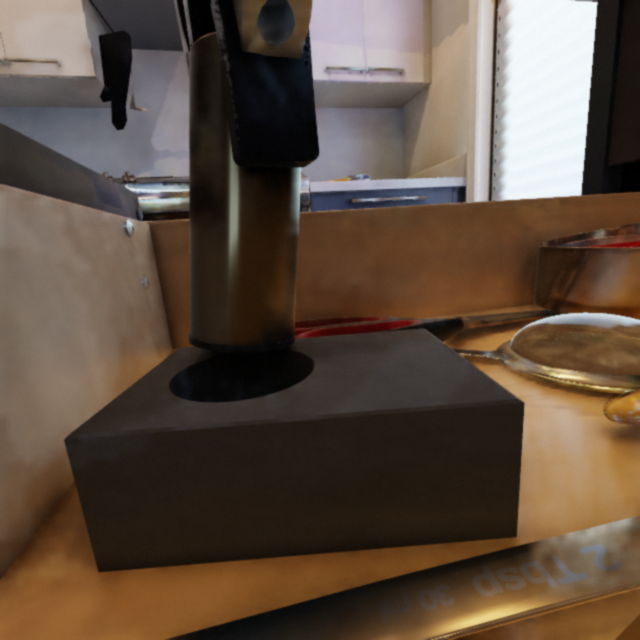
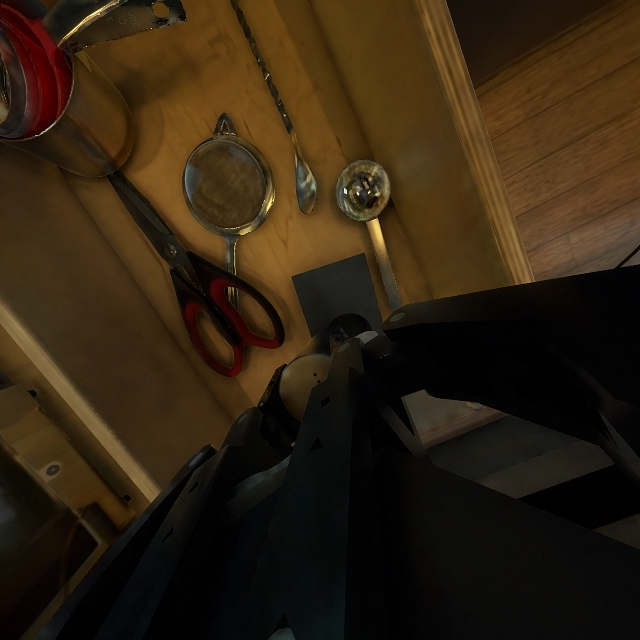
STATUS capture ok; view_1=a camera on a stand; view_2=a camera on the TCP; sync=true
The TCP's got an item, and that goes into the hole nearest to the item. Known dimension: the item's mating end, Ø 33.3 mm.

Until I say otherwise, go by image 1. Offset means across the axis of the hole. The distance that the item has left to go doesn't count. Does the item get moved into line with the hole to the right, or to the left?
left

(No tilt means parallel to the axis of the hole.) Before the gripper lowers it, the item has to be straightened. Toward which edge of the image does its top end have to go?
Left

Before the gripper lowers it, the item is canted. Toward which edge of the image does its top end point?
Right

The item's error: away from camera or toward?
Away from the camera.

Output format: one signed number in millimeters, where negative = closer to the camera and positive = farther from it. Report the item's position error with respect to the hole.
17.4

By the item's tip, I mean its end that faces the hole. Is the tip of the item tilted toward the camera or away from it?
toward

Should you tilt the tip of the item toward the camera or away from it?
away

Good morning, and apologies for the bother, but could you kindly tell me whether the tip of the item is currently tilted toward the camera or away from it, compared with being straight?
Toward
